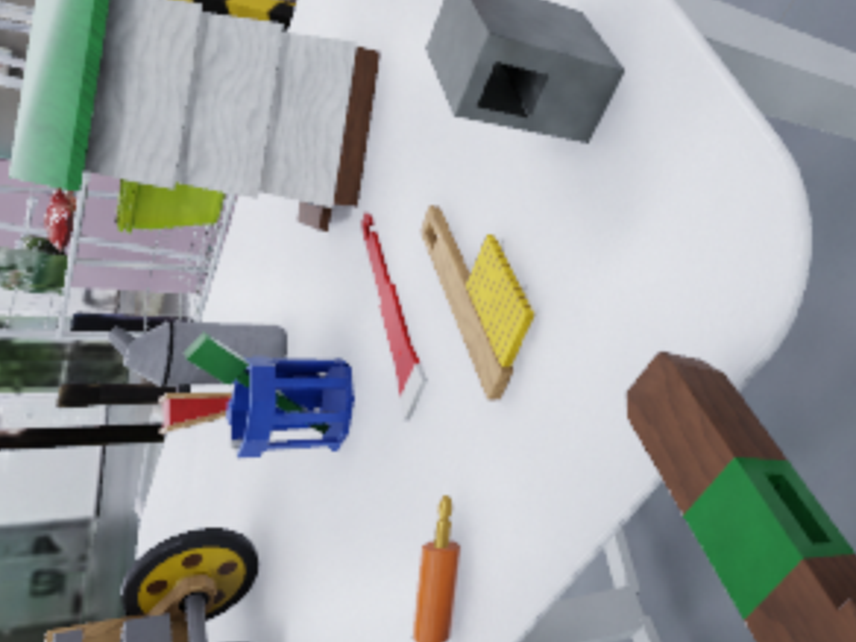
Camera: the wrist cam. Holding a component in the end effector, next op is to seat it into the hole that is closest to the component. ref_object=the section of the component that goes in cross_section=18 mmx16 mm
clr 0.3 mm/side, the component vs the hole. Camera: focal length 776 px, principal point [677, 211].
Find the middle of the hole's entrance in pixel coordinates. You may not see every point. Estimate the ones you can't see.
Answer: [513, 91]

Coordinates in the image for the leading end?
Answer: [664, 375]

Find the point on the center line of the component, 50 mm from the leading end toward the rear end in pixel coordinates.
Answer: [798, 581]

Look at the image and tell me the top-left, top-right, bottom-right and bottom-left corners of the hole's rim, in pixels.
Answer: [495, 61], [549, 75], [529, 118], [476, 106]

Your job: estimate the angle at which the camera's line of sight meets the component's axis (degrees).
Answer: 58 degrees

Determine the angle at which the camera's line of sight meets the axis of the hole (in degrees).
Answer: 36 degrees

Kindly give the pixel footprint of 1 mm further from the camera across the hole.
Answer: 2.6

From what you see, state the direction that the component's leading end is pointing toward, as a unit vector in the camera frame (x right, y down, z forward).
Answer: [-0.48, -0.58, 0.66]

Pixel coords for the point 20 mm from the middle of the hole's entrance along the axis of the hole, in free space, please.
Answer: [532, 126]

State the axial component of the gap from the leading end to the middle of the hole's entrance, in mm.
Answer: 116.3 mm

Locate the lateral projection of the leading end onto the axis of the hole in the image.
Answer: [665, 375]

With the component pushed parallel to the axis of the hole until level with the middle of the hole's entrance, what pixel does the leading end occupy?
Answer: [512, 90]

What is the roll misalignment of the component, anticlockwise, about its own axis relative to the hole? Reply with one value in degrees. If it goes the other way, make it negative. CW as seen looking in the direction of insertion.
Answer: -12

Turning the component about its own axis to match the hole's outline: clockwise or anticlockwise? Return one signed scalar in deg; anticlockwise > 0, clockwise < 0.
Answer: 12
